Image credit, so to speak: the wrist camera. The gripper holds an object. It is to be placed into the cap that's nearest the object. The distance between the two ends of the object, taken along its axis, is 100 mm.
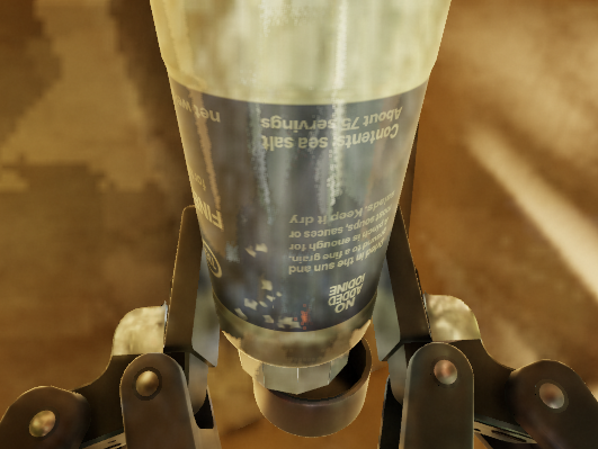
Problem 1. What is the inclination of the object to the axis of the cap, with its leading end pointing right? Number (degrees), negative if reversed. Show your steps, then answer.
Leading end at (293, 340)
50 mm back along its center line: (294, 218)
If it were straight, that would be at (294, 204)
The difference has a component of 1.5 px right
At about 4.05 px/mm, that's 1.5 / 4.05 = 0.4 mm
Its back end leans asin(0.4 / 50) = 0° that way
=> 0
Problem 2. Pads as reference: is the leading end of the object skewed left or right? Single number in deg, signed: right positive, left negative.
-2
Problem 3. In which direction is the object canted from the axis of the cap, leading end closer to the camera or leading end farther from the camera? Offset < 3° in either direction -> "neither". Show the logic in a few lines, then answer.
If it were straight, the object would be seen about 43° from end-on
It's seen about 35° from end-on
Its back end leans 43 - 35 = 8° closer to the camera, so its leading end points farther from the camera
=> farther
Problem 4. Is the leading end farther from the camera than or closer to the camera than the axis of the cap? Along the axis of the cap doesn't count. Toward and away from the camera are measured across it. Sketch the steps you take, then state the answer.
Leading end at (293, 340), cap at (311, 351)
Gap along the axis ≈ 9.6 mm
Pushed straight in, it lands at (293, 359)
Its miss has a component of 8.8 px closer to the camera
Scale that way ≈ 2.18 px/mm
Offset = 8.8 / 2.18 = 4.0 mm
=> closer
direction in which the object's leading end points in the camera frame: [-0.01, 0.73, 0.69]
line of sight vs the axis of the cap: 41°
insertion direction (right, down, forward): [-0.01, 0.81, 0.58]
